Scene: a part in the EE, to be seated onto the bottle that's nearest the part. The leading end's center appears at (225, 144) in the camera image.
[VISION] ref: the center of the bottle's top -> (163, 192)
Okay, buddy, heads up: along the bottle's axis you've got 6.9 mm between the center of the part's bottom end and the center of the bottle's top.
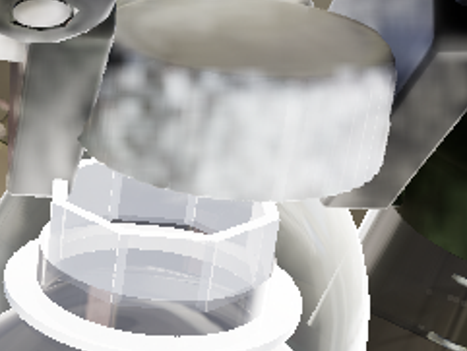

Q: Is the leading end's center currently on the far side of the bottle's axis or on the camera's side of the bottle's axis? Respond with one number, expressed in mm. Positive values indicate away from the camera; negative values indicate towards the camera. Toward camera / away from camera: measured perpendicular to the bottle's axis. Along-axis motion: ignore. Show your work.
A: Leading end at (225, 144), bottle at (163, 192)
Gap along the axis ≈ 6.9 mm
Pushed straight on, it lands at (215, 208)
Its miss has a component of 10.4 px towards the camera
Scale that way ≈ 3.75 px/mm
Offset = 10.4 / 3.75 = 2.8 mm
Answer: -2.8
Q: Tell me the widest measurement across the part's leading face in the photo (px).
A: 307 px
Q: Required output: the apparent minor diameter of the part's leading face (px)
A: 105 px
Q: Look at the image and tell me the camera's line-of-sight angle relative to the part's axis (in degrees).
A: 70°
